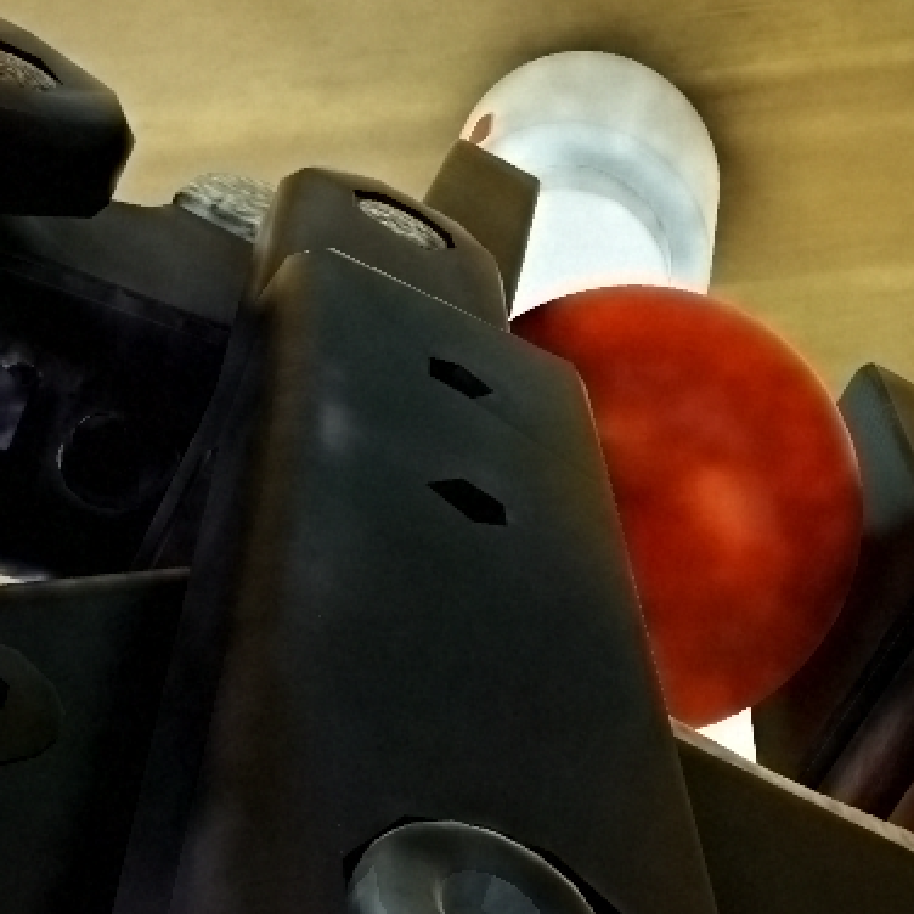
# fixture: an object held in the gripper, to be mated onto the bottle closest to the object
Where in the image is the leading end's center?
[633, 502]
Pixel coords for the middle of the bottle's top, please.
[564, 293]
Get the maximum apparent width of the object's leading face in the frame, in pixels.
447 px
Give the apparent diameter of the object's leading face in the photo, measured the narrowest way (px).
422 px
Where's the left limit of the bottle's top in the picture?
[456, 278]
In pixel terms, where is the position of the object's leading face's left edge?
[409, 476]
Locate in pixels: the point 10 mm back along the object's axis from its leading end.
[639, 553]
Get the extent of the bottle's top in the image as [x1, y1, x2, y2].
[456, 187, 672, 394]
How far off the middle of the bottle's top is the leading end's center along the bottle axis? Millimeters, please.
65.0 mm
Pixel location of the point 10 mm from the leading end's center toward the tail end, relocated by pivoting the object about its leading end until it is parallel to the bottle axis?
[630, 566]
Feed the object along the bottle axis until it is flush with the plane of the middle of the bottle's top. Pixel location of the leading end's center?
[646, 250]
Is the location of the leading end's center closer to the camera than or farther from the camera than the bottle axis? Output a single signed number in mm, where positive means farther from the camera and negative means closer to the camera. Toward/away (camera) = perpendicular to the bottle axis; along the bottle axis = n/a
-5.7
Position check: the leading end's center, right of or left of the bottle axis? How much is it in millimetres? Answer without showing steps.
Right, 7.7 mm
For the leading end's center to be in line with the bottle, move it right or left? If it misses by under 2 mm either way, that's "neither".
Left
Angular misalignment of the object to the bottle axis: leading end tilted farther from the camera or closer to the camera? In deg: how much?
Farther, 5.4 degrees
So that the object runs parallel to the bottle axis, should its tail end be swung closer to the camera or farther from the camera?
Farther
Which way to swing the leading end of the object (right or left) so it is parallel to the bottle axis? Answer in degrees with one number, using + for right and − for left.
+2.6
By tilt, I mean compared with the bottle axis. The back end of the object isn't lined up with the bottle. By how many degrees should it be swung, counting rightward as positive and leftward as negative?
-2.6°
